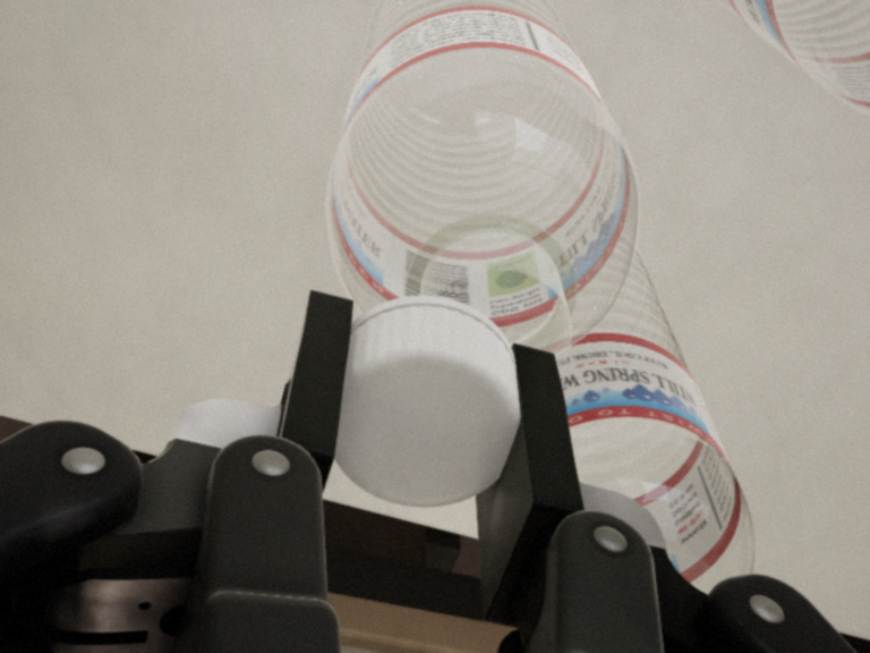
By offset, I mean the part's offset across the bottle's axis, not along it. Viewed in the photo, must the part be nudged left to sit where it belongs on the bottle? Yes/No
No

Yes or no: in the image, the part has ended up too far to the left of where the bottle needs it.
Yes

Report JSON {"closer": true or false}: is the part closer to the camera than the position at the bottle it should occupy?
{"closer": false}

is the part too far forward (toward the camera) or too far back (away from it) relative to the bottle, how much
too far back, 0.9 mm
